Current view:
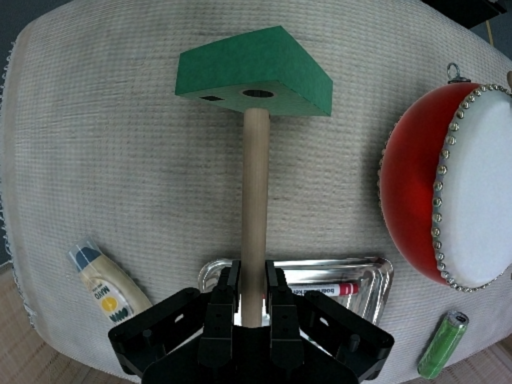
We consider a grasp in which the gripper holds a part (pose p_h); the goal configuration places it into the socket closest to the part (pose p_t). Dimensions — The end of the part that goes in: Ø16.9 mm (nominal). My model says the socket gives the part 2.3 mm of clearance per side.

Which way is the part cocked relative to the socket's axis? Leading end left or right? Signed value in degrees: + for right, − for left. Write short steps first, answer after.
Leading end at [257, 109]
50 mm back along its center line: [255, 186]
If it were straight, that would be at [250, 186]
The difference has a component of 4.3 px right
At about 1.54 px/mm, that's 4.3 / 1.54 = 2.8 mm
Its rear end leans asin(2.8 / 50) = 3° that way, so its leading end points left
Answer: -3

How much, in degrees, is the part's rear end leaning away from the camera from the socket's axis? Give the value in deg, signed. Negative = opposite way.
0

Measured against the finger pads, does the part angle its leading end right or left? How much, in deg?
0°

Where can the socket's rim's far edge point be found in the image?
[257, 97]

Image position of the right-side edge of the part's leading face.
[270, 109]

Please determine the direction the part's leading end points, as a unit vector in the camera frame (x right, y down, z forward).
[0.03, -0.98, -0.17]

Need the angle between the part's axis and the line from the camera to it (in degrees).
80°

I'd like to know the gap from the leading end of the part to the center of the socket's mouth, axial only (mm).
12.9 mm

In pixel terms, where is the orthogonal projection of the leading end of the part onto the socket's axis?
[256, 111]
